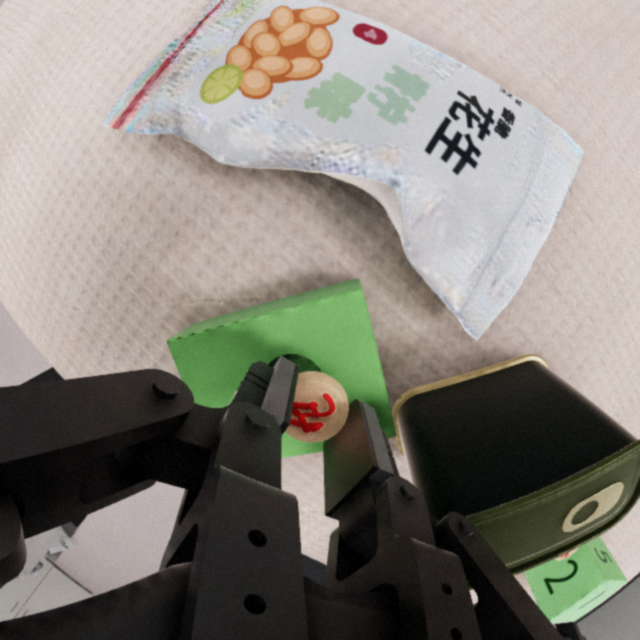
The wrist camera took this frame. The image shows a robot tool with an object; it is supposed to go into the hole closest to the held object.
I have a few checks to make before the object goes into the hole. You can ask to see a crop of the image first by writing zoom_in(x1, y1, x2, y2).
zoom_in(240, 300, 410, 470)
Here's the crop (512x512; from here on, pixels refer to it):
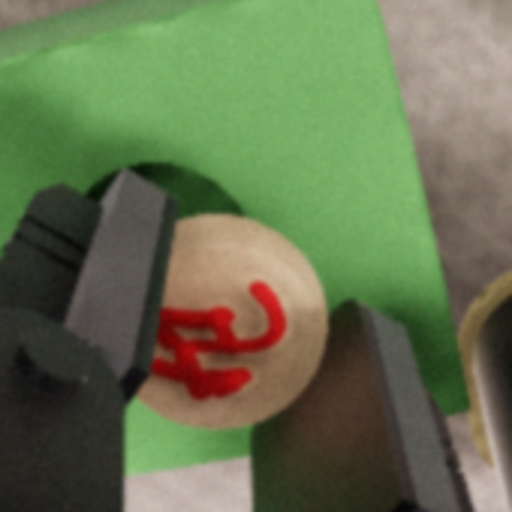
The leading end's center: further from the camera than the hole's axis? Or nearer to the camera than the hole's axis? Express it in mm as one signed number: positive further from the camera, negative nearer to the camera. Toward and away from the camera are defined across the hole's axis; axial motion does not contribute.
-4
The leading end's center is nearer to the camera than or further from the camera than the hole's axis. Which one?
Nearer
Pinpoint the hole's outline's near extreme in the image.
(182, 166)
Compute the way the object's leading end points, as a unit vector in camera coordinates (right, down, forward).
[-0.03, -0.20, 0.98]
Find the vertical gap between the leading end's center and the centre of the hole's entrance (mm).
18 mm
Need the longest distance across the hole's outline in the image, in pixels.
189 px
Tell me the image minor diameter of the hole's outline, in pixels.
166 px
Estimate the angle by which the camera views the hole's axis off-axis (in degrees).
27 degrees
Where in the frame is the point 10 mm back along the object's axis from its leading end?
(216, 343)
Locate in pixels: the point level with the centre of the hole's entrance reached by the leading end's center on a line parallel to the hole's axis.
(228, 239)
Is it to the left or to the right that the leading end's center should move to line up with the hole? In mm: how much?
Left, 8 mm
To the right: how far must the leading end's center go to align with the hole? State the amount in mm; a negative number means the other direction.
-8
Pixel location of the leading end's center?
(215, 303)
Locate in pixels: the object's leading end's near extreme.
(241, 212)
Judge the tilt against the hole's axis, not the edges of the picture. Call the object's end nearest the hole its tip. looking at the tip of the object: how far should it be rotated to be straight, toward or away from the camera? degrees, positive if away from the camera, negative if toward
-4°
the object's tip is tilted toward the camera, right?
no
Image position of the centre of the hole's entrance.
(161, 251)
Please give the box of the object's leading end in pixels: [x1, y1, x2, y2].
[115, 209, 316, 389]
